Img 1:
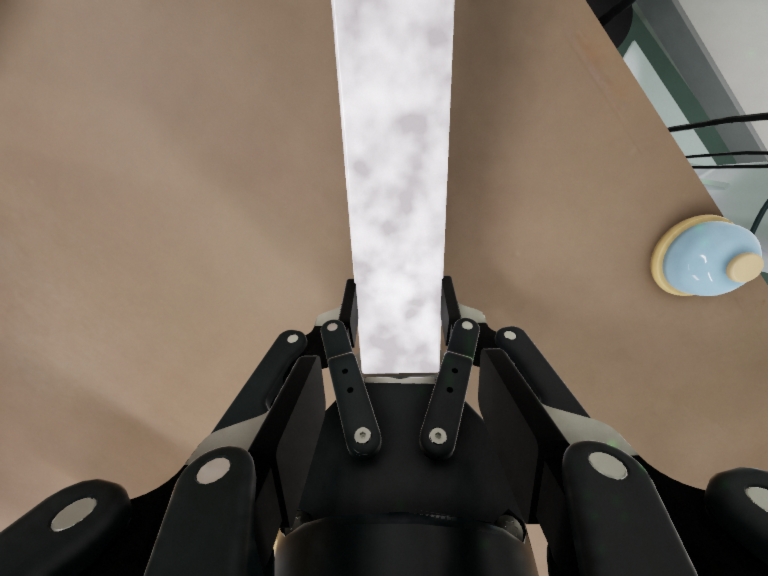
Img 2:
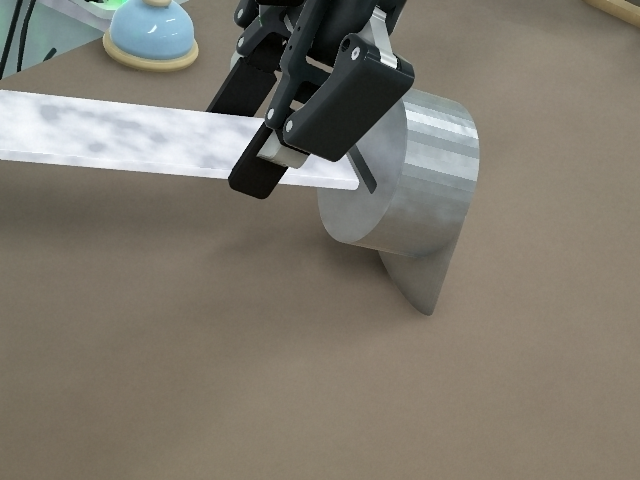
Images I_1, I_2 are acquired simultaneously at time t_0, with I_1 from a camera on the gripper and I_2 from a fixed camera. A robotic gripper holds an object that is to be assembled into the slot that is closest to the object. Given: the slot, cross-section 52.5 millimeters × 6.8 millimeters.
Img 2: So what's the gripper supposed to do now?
Tilt the object's rear end 8° toward the top of the picture and 5° toward the viewer, pivoting on its leading end. Then slide it straight in.
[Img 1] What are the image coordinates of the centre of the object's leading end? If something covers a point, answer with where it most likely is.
(400,371)
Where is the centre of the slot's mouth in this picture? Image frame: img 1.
(400,380)
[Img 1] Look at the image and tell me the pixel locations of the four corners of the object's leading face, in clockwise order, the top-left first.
(362,369), (438,367), (439,373), (361,374)
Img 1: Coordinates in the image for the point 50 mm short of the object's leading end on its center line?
(398,305)
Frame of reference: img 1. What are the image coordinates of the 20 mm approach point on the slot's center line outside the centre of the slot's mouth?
(400,359)
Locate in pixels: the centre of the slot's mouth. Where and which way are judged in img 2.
(358,160)
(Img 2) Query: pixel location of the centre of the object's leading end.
(344,157)
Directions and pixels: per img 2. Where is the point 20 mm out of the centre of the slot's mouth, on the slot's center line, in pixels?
(325,151)
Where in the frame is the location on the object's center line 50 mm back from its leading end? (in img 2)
(251,147)
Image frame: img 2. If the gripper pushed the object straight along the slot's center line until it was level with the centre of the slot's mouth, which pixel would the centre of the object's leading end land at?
(358,160)
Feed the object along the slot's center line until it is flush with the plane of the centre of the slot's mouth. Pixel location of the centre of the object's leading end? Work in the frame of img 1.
(400,379)
